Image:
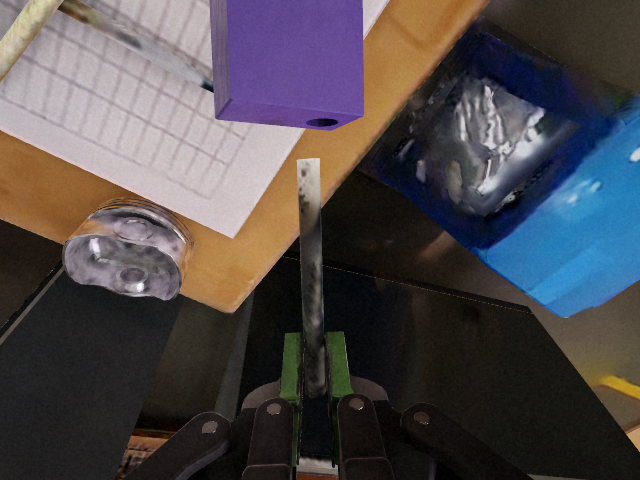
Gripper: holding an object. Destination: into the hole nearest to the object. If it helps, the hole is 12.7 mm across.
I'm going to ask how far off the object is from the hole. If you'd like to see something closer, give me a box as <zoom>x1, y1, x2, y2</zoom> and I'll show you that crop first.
<zoom>190, 80, 360, 250</zoom>
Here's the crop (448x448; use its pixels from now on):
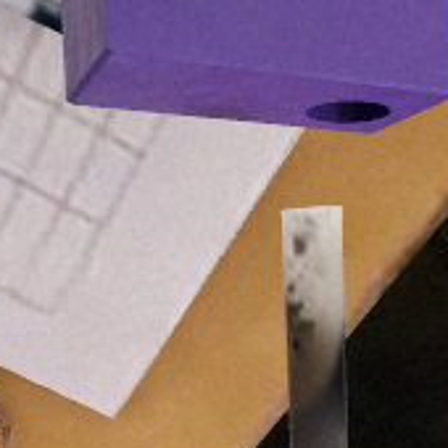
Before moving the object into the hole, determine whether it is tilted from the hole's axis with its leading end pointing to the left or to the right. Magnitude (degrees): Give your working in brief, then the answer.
Leading end at (311, 207)
30 mm back along its center line: (318, 407)
If it were straight, that would be at (316, 409)
The difference has a component of 1.2 px to the right
At about 6.56 px/mm, that's 1.2 / 6.56 = 0.2 mm
Its rear end leans asin(0.2 / 30) = 0° that way
So: 0°
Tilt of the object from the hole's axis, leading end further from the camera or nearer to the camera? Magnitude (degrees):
Nearer, 5°
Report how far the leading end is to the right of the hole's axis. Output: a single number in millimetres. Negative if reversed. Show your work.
Leading end at (311, 207), hole at (348, 112)
Gap along the axis ≈ 14.1 mm
Pushed straight in, it lands at (308, 109)
Its miss has a component of 39.3 px to the left
Scale that way ≈ 6.75 px/mm
Offset = 39.3 / 6.75 = 5.8 mm
So: -5.8
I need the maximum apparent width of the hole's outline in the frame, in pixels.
85 px
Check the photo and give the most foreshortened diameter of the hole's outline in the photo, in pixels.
22 px
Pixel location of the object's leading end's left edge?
(280, 208)
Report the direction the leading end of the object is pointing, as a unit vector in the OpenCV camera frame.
[-0.03, -0.98, -0.17]
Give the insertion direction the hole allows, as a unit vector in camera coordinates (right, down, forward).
[-0.02, -1.00, -0.08]
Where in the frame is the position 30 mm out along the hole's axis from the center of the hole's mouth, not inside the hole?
(352, 314)
